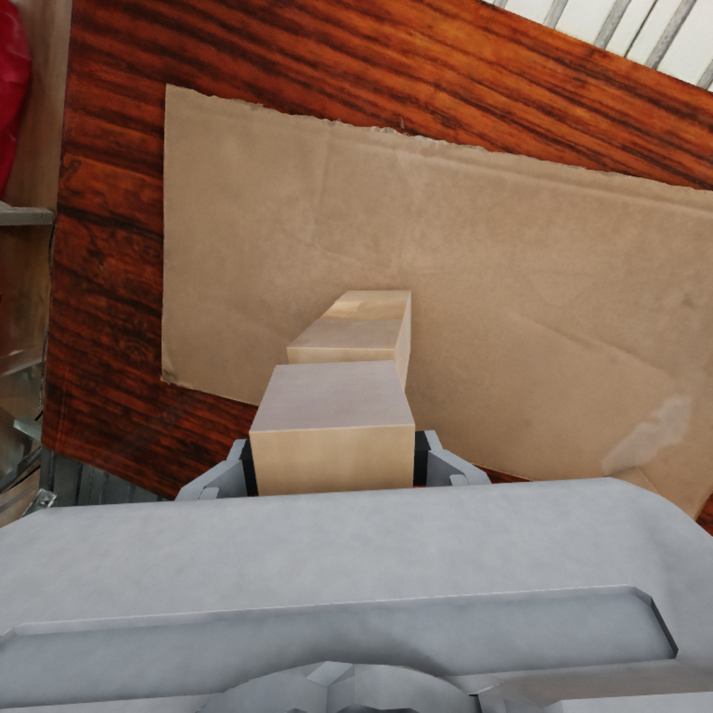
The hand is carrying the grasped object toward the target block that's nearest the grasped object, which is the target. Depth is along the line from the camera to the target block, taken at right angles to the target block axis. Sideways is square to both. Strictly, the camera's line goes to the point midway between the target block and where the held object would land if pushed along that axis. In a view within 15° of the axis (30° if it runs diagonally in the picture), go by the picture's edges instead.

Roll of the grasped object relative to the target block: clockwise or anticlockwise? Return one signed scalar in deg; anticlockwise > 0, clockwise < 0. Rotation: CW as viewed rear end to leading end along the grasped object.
-1.1
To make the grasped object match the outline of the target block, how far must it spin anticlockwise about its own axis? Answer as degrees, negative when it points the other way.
1.1
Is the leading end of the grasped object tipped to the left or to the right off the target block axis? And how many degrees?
left, 11.8°
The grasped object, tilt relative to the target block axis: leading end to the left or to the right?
left
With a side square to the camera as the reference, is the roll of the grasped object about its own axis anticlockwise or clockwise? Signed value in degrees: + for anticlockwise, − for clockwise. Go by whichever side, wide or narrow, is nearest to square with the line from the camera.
3.7
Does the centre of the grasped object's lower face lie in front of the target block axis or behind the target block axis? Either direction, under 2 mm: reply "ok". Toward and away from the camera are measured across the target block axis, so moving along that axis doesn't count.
behind
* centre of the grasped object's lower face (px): (337, 415)
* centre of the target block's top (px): (342, 401)
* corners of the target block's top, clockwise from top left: (285, 346), (396, 348), (396, 453), (296, 446)
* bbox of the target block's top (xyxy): [285, 346, 396, 453]
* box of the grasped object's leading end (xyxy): [275, 359, 393, 465]
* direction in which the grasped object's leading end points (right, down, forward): [-0.03, -0.38, 0.93]
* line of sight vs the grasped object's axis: 30.8°
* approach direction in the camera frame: [0.18, -0.34, 0.92]
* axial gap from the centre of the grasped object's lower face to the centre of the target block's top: 9 mm
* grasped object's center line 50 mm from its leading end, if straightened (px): (309, 475)
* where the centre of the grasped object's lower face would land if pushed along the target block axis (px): (341, 407)
